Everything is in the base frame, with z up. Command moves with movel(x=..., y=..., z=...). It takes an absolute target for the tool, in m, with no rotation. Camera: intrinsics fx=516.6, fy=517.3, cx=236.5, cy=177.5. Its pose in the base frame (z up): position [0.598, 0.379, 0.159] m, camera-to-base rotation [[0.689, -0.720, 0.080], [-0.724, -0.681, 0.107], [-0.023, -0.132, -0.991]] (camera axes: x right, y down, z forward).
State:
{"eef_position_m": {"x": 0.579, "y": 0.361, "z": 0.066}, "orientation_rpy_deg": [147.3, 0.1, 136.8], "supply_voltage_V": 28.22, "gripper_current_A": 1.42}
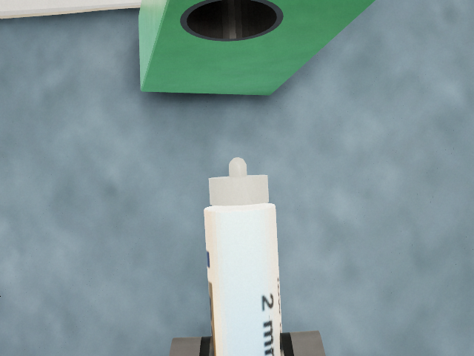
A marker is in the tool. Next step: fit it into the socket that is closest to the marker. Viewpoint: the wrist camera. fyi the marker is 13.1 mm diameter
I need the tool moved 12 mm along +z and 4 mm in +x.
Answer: movel(x=0.583, y=0.361, z=0.078)
